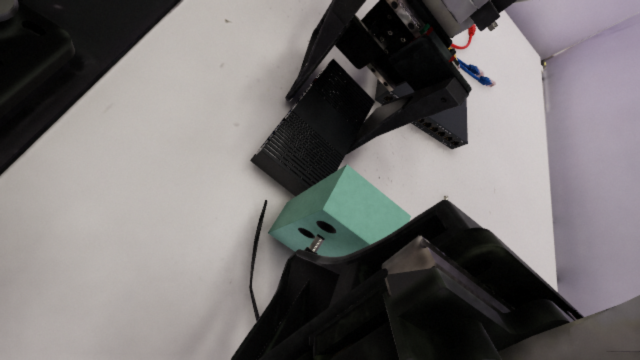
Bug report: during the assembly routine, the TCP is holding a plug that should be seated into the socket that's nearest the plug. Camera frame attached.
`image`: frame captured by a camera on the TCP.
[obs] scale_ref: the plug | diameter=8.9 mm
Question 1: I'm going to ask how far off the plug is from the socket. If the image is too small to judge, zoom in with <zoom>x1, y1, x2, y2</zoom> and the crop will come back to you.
<zoom>280, 180, 380, 280</zoom>
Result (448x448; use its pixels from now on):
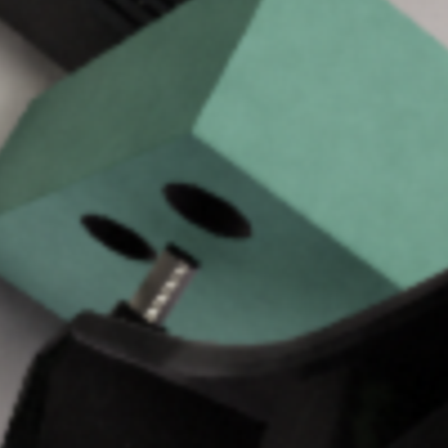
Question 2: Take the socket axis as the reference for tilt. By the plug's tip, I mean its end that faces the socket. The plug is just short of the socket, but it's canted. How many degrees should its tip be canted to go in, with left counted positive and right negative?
+6°
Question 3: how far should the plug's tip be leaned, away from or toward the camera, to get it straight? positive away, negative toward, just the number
+22°
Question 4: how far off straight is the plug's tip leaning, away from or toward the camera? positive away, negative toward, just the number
-22°
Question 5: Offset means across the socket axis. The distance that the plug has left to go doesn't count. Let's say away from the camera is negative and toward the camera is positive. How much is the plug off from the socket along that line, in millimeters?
-9.3 mm
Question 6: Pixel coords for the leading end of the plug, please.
x=185, y=252
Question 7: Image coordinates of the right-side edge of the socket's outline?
x=245, y=231
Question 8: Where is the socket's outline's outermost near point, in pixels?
x=214, y=196
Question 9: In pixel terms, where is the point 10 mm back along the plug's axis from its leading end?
x=145, y=314
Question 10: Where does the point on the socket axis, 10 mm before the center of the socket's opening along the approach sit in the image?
x=174, y=276
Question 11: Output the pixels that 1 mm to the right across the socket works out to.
7.6
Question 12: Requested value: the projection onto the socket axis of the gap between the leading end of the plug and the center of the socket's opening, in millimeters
3.1 mm
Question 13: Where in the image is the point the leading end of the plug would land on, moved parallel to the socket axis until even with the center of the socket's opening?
x=195, y=233
